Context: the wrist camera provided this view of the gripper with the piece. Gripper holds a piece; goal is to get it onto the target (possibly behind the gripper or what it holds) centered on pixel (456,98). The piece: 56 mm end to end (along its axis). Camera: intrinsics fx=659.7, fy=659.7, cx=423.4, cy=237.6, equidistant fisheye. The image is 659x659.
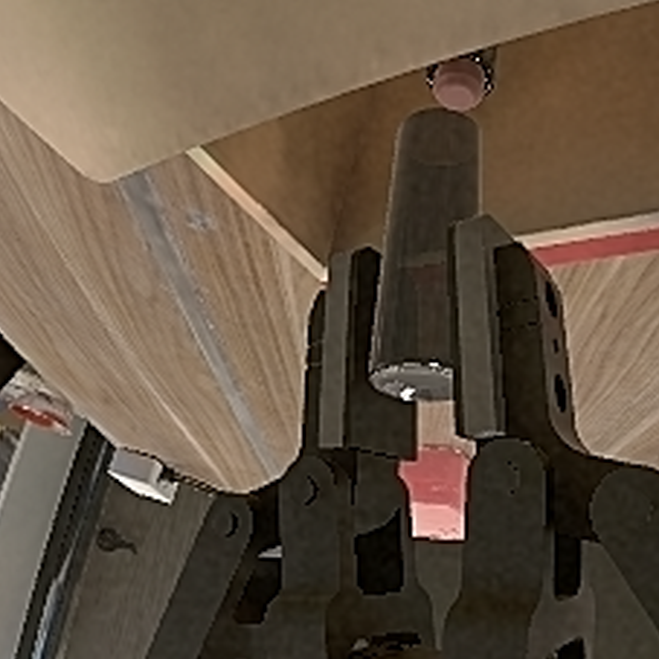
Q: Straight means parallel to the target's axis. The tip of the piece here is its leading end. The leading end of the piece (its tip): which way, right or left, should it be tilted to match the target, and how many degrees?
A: Right, 4.7°
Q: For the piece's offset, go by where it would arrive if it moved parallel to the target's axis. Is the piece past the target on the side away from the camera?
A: Yes
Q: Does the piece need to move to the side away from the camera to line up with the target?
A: No
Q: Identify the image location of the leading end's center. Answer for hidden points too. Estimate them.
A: (440, 138)
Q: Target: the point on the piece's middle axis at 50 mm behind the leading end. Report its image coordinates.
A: (424, 350)
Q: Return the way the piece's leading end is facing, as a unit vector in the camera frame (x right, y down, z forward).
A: [0.07, -0.82, 0.57]
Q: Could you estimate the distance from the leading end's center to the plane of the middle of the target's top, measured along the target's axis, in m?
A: 0.0098 m
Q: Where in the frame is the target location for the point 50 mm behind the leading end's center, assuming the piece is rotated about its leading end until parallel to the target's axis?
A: (400, 347)
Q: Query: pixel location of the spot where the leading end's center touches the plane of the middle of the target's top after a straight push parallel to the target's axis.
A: (445, 108)
